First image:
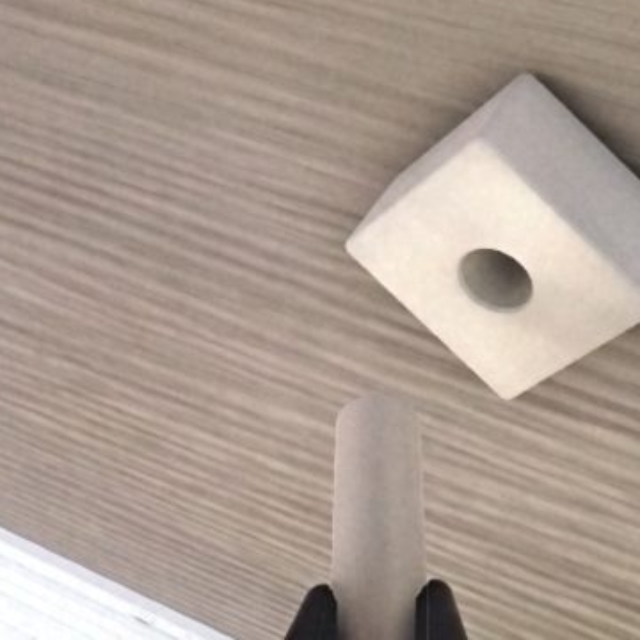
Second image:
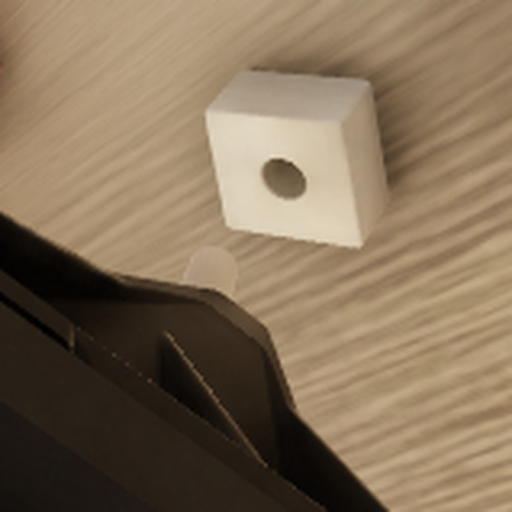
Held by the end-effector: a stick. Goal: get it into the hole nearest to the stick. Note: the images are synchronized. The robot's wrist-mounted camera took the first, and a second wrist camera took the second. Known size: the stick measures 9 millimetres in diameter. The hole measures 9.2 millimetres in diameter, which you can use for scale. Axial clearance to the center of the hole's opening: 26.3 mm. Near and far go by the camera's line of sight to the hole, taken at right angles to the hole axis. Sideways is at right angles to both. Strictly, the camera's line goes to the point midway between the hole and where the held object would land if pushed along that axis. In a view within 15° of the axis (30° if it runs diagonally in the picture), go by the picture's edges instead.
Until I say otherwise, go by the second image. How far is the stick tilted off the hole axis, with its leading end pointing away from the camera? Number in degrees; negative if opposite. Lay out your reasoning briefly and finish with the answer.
If it were straight, the stick would be seen about 49° from end-on
It's seen about 25° from end-on
Its tail end leans 49 - 25 = 24° toward the camera, so its leading end points away from the camera
So: 24

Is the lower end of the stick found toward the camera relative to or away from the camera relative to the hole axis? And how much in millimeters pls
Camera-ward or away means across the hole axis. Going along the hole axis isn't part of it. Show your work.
The second image: leading end at (213, 268), hole at (282, 180)
The first image: leading end at (378, 421), hole at (493, 282)
Let g be the gap along the axis, d the offset away from the second image's camera, and s the offset to the right in the second image
s ≈ -0.8 mm
In the second image it looks 20.3 mm out along the axis: 0.69 g + 0.73 d = 20.3
In the first image it looks -2.9 mm across the axis (right is positive): -0.82 d + 0.57 s = -2.9
Solving: g = 26.3 mm, d = 3.0 mm
So: 3.0 mm away
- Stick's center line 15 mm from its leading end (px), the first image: (378, 539)
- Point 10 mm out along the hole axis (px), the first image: (462, 334)
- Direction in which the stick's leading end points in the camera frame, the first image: [0.03, -0.63, 0.78]
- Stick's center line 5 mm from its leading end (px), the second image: (209, 279)
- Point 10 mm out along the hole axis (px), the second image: (261, 209)
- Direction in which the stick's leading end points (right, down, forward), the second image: [0.16, -0.25, 0.95]
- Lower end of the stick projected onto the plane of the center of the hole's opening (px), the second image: (272, 186)
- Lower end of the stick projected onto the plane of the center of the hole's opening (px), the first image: (470, 275)

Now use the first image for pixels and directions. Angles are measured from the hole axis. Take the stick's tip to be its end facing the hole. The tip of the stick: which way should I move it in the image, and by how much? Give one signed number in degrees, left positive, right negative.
-24°
